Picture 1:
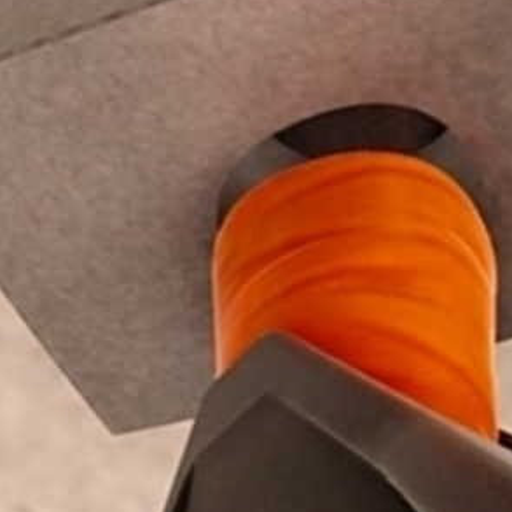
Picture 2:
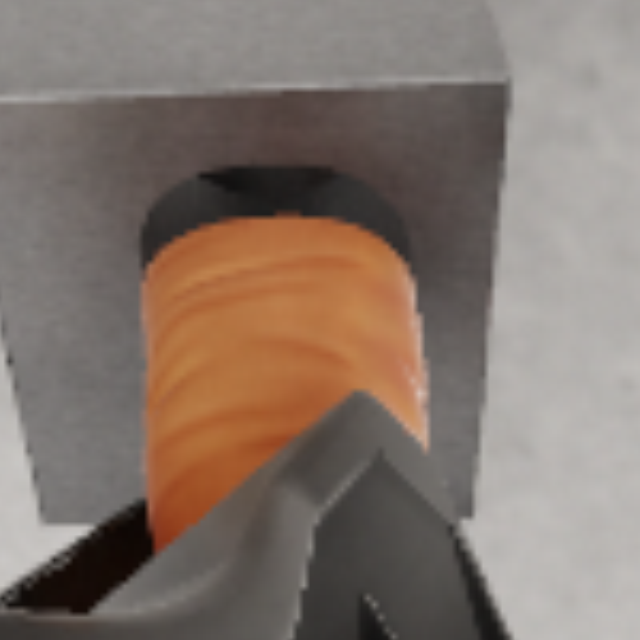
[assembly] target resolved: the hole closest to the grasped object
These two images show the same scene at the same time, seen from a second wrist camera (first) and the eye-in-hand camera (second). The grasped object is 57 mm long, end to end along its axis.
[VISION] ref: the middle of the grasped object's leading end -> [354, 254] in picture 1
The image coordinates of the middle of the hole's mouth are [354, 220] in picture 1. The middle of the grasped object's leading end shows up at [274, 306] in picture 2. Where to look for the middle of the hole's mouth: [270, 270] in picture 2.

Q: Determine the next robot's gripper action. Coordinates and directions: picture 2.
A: It's lined up and straight, so guide it straight in.
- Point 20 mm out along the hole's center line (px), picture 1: [354, 343]
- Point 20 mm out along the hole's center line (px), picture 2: [275, 402]
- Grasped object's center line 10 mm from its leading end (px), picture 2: [279, 374]
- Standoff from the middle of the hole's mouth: 6 mm
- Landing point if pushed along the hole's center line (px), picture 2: [272, 271]
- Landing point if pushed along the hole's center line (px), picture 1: [354, 222]

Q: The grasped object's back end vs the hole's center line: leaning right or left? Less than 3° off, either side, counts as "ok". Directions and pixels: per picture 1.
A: ok
